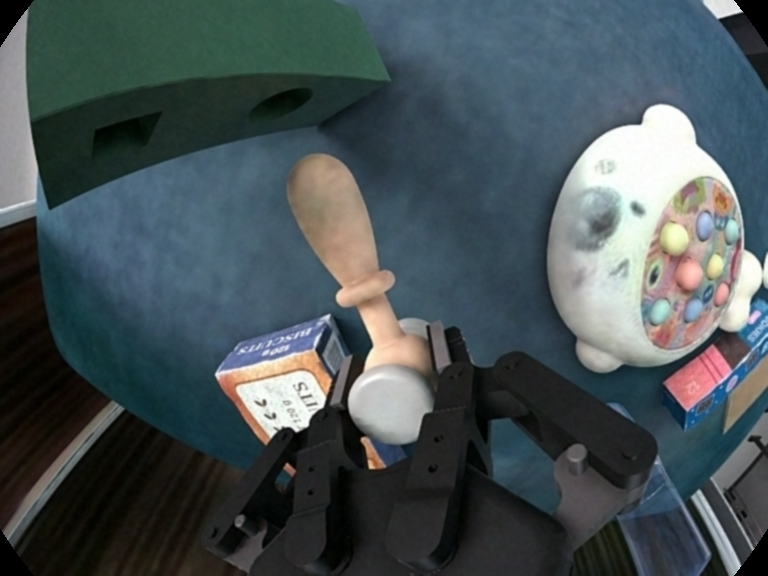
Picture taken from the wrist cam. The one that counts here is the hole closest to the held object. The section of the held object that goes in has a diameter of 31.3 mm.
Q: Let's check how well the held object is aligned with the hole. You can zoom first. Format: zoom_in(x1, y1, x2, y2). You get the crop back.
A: zoom_in(80, 10, 500, 430)
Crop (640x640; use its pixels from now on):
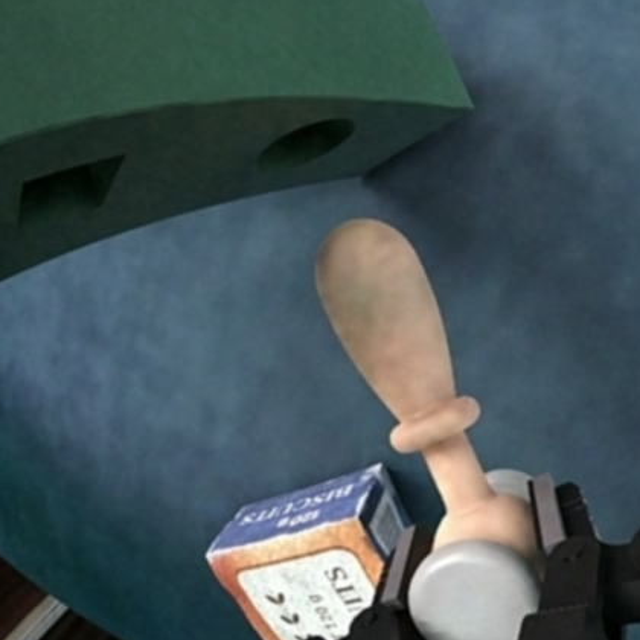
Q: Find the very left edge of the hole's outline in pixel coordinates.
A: (254, 169)
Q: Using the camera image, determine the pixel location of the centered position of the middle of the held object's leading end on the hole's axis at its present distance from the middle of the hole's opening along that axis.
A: (338, 226)
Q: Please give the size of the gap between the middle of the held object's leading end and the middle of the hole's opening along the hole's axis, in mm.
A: 28.1 mm
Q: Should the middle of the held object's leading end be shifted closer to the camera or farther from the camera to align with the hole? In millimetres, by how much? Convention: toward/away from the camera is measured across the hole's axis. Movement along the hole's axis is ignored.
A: closer, 4.2 mm
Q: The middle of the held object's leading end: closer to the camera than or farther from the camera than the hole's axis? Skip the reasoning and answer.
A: farther
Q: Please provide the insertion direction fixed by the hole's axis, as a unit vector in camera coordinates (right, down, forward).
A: [-0.37, -0.87, -0.32]
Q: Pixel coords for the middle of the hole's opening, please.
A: (304, 146)
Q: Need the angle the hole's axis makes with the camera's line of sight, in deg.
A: 71 deg
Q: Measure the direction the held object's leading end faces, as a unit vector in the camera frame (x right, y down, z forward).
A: [-0.41, -0.91, -0.09]
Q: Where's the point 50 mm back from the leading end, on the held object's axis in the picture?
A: (411, 373)
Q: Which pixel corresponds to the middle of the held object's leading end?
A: (346, 225)
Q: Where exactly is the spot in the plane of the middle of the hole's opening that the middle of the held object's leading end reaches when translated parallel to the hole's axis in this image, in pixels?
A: (313, 147)
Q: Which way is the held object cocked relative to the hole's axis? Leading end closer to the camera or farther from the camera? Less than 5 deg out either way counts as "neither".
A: farther
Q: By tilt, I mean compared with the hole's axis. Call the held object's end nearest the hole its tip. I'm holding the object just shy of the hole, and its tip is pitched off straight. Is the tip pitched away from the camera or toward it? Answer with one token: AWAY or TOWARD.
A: AWAY
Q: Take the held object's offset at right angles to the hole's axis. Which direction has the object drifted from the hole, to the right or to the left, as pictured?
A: It has drifted to the right.
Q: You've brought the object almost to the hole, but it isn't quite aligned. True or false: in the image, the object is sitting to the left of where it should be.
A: False
